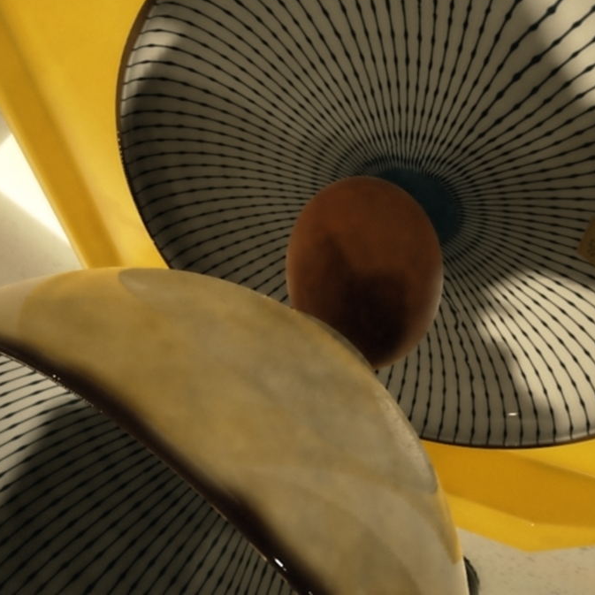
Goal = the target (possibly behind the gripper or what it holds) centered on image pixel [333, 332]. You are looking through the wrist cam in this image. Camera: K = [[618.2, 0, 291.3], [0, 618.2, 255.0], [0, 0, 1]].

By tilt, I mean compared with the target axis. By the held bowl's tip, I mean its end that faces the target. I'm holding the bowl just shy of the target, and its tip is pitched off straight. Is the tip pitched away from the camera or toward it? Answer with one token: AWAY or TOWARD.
AWAY

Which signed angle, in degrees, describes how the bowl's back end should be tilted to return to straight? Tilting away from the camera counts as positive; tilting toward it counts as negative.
+9°

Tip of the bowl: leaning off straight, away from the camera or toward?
Away

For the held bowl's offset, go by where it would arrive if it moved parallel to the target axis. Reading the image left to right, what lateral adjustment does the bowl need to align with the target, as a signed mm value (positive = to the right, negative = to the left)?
+1 mm

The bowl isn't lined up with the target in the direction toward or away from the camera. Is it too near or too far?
Too far

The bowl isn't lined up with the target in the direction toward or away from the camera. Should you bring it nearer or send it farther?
Nearer

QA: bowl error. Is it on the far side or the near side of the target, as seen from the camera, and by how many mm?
Far side, 3 mm

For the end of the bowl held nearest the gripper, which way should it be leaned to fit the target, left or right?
right

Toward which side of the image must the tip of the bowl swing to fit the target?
Left

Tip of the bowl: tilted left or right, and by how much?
Right by 5°
